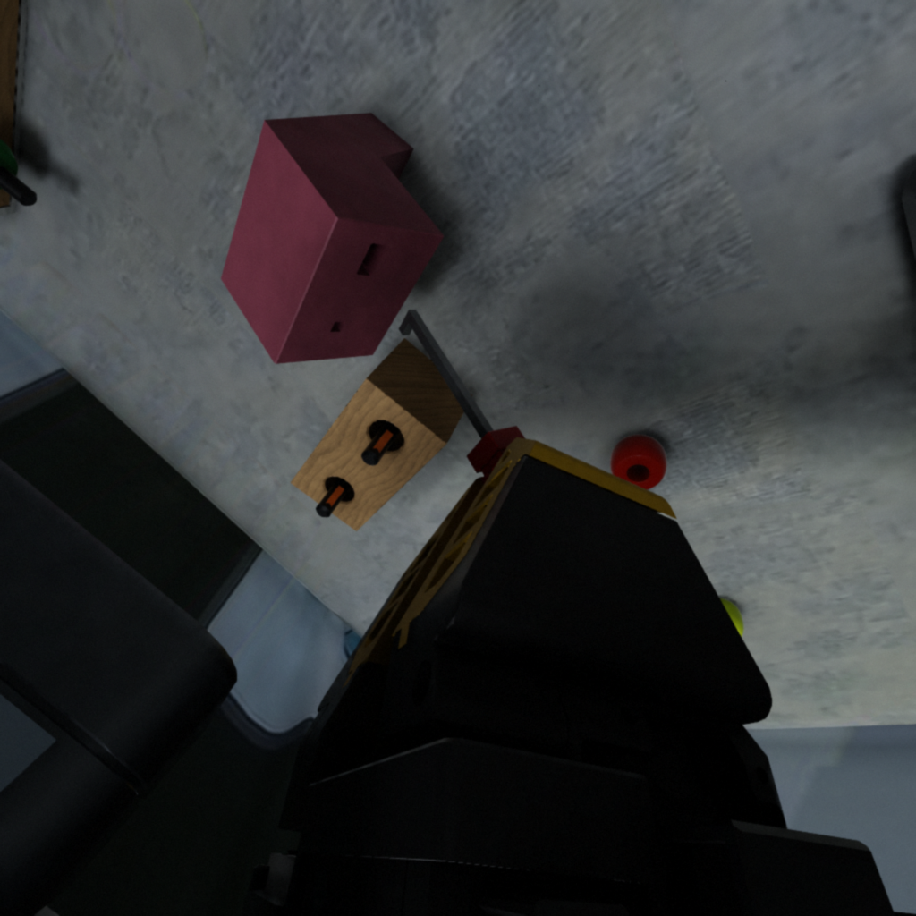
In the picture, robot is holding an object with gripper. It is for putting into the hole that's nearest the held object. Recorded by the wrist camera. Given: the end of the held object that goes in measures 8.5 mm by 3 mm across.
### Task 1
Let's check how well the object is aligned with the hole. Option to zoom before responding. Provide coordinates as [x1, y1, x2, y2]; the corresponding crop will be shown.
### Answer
[270, 170, 510, 410]
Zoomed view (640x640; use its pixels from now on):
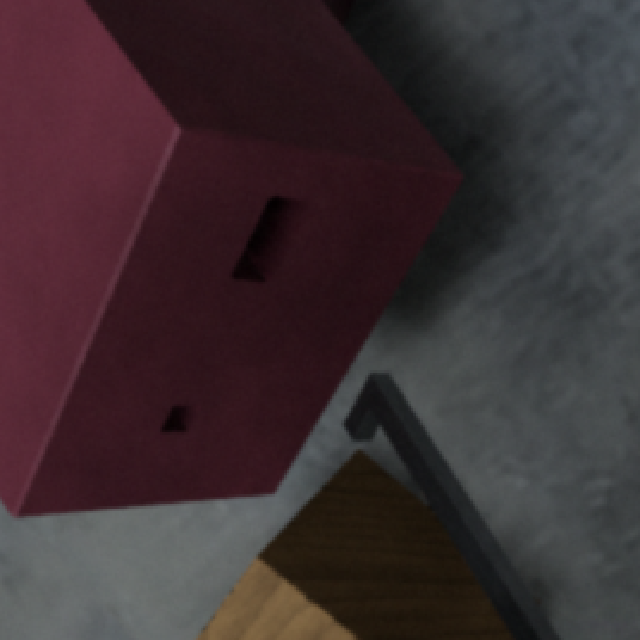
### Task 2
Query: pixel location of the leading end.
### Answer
[365, 398]
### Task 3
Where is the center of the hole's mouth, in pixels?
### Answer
[270, 240]
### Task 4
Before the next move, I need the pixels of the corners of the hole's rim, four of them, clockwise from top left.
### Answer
[270, 195], [313, 201], [271, 282], [229, 279]
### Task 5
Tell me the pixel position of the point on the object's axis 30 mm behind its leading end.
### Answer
[487, 592]
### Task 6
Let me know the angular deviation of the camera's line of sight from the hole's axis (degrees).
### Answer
53°
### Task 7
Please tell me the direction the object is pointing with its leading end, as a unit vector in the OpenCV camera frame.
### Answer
[-0.49, -0.81, 0.31]
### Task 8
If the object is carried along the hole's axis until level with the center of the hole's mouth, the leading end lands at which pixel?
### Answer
[254, 249]
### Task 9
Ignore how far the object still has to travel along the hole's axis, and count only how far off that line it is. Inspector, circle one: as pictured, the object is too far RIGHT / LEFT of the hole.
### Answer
Left
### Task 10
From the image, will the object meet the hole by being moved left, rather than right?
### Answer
No
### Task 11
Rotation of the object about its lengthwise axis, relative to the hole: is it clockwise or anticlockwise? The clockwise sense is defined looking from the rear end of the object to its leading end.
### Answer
anticlockwise
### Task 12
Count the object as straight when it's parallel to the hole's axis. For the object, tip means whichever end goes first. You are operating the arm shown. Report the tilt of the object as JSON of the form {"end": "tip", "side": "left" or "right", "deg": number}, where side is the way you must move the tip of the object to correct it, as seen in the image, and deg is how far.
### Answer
{"end": "tip", "side": "left", "deg": 4}
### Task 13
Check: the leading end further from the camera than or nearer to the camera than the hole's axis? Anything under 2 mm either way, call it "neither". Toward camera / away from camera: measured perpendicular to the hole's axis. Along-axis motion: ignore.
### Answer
neither
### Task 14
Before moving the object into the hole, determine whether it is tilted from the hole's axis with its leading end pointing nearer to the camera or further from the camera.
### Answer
further
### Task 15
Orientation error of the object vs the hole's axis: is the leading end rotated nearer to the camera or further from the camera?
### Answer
further
